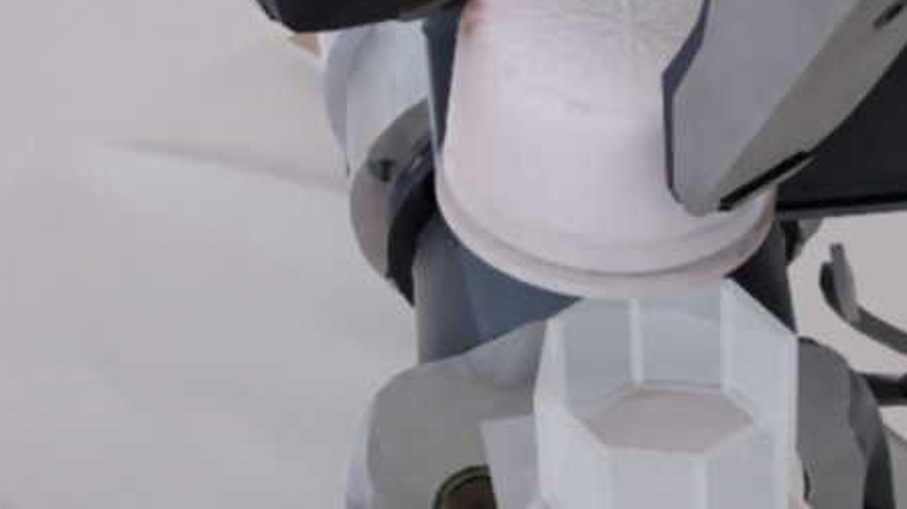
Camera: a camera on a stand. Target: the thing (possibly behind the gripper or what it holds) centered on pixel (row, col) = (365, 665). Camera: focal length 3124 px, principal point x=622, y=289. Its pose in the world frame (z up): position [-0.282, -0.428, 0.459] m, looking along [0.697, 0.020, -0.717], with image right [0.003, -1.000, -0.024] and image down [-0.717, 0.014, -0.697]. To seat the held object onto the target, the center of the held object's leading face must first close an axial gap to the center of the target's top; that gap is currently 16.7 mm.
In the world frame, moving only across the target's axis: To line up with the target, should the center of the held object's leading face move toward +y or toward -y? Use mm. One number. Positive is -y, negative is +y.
5.6

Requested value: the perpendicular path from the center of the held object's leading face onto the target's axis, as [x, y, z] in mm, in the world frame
[-8.3, -5.6, 0.0]

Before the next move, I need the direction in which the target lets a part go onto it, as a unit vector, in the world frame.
[0.00, 0.00, -1.00]

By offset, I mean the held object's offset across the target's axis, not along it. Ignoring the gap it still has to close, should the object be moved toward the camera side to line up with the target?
Yes

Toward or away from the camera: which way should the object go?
Toward the camera

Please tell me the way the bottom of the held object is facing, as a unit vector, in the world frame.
[-0.10, 0.10, -0.99]

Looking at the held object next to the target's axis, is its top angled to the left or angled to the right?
Right

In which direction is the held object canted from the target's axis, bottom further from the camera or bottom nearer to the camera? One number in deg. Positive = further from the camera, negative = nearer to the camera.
-5.7
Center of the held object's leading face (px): x=605, y=189
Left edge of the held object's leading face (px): x=435, y=180
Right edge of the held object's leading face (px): x=774, y=198
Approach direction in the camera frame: [0.02, 0.70, 0.72]
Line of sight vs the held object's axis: 51.9°
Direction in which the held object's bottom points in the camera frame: [-0.08, 0.76, 0.64]
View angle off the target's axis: 42.8°
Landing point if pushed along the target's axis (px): x=610, y=306
